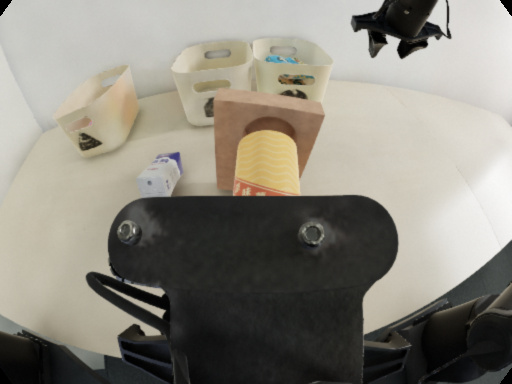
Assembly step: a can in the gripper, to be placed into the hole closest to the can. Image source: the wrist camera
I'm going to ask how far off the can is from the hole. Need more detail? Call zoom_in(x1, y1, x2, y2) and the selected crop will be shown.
zoom_in(220, 80, 360, 220)
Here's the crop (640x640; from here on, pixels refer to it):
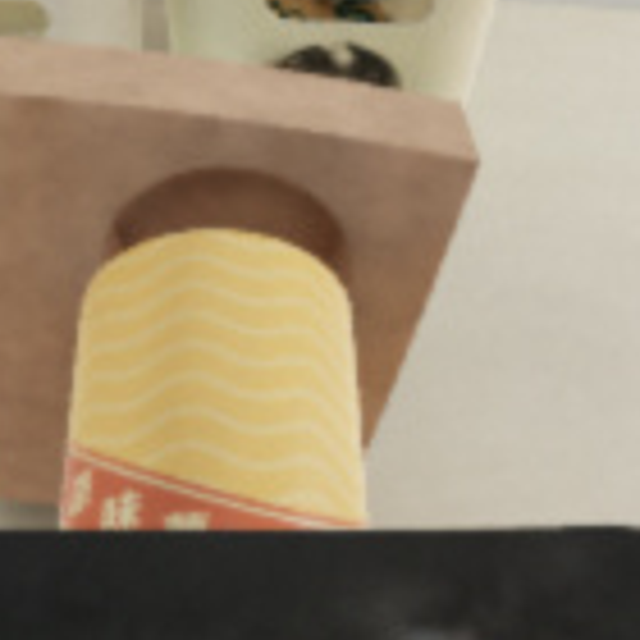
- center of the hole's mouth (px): (226, 271)
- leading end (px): (215, 322)
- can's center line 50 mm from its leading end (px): (213, 501)
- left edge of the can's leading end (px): (81, 320)
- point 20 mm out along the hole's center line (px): (224, 321)
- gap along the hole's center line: 24.2 mm
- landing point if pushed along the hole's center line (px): (218, 261)
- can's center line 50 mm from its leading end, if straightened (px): (207, 481)
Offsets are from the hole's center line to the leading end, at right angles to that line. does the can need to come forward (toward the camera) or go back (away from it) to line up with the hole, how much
back, 3.4 mm
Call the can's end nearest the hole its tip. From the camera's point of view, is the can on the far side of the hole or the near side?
The near side
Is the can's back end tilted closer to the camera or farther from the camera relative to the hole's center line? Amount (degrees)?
farther, 9.2 degrees
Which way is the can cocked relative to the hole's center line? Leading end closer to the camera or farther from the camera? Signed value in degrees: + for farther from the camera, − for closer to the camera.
-9.2
